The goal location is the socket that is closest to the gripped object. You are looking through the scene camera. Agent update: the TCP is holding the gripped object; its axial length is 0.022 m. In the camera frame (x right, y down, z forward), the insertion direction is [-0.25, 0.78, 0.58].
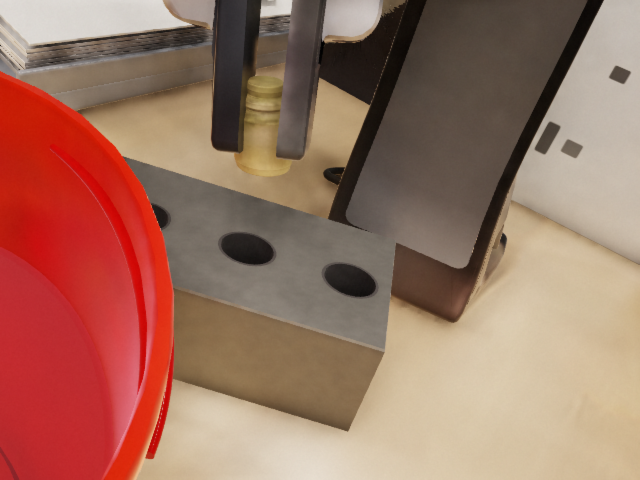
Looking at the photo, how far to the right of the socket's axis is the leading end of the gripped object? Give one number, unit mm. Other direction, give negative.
-0.8
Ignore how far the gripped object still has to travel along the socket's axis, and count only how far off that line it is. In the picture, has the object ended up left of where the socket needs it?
Yes
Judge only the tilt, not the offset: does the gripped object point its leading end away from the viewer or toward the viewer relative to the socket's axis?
toward
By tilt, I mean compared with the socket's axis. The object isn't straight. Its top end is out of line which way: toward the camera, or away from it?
away
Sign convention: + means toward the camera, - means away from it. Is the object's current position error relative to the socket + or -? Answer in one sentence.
The error is +.
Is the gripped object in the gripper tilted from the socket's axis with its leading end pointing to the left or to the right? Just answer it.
right
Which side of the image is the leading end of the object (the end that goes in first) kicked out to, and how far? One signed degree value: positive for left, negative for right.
-9.8°
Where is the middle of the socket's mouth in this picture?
(247, 248)
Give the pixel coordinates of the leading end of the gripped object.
(263, 166)
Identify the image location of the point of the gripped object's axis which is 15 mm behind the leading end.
(265, 109)
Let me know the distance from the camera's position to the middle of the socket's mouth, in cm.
17.3 cm
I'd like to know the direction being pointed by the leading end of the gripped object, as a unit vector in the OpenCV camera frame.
[-0.08, 0.83, 0.54]
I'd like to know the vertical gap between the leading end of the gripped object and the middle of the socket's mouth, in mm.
29.1
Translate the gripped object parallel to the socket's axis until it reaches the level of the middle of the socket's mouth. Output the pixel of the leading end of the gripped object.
(243, 254)
